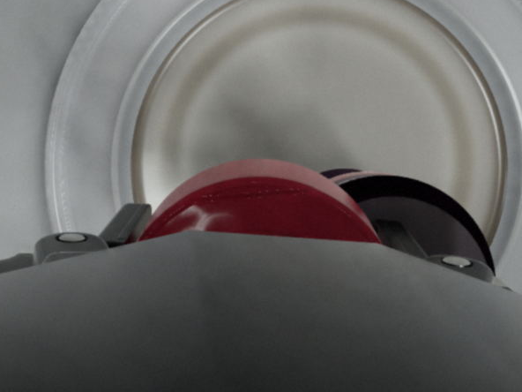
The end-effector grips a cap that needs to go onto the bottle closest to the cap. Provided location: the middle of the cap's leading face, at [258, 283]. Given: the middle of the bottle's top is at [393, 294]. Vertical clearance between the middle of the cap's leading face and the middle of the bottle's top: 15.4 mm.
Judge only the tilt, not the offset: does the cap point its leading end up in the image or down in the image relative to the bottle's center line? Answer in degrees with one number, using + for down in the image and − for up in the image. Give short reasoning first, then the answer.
Leading end at [258, 283]
10 mm back along its center line: [258, 300]
If it were straight, that would be at [258, 293]
The difference has a component of 7.0 px down in the image
At about 5.49 px/mm, that's 7.0 / 5.49 = 1.3 mm
Its back end leans asin(1.3 / 10) = 7° that way, so its leading end points up in the image
Answer: -7
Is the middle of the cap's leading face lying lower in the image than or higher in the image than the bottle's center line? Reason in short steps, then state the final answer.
Leading end at [258, 283], bottle at [393, 294]
Gap along the axis ≈ 15.4 mm
Pushed straight on, it lands at [259, 271]
Its miss has a component of 22.7 px up in the image
Scale that way ≈ 4.67 px/mm
Offset = 22.7 / 4.67 = 4.9 mm
Answer: Higher
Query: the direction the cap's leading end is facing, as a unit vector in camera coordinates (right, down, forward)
[0.02, -0.11, 0.99]
